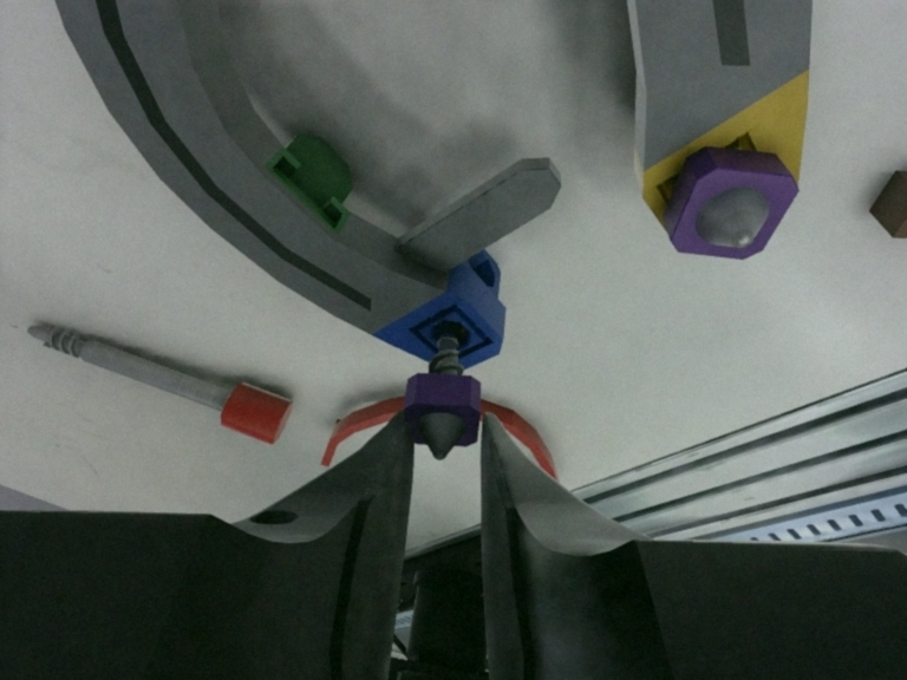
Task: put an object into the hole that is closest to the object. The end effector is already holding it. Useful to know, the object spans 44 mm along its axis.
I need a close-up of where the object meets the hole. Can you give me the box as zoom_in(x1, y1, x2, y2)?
zoom_in(380, 270, 520, 410)
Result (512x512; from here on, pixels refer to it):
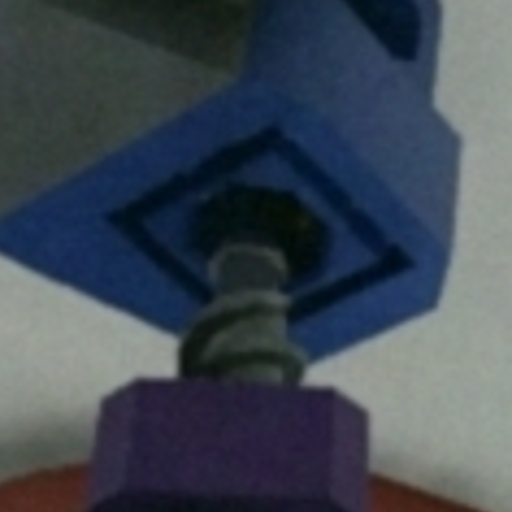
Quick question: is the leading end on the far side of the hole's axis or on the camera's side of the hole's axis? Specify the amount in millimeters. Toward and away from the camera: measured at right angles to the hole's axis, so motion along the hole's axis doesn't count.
Far side, 0.6 mm
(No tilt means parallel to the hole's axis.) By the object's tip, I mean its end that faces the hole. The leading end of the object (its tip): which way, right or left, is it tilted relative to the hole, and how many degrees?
Left, 5.3°
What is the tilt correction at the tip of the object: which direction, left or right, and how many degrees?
Right, 5.3°
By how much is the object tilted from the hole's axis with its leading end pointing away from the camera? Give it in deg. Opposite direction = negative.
-1.6
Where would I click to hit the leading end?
(249, 248)
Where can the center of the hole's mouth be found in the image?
(257, 241)
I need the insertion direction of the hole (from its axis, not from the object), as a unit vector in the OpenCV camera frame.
[0.13, -0.70, 0.70]
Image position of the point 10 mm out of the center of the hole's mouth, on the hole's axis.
(241, 322)
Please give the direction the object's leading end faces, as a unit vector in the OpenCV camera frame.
[0.05, -0.74, 0.68]
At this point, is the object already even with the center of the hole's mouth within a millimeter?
Yes
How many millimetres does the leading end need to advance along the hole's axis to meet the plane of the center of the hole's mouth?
0.5 mm
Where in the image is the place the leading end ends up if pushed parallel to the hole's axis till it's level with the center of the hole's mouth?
(250, 244)
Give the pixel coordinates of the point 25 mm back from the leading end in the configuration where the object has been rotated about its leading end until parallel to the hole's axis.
(205, 467)
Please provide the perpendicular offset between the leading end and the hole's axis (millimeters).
0.8 mm
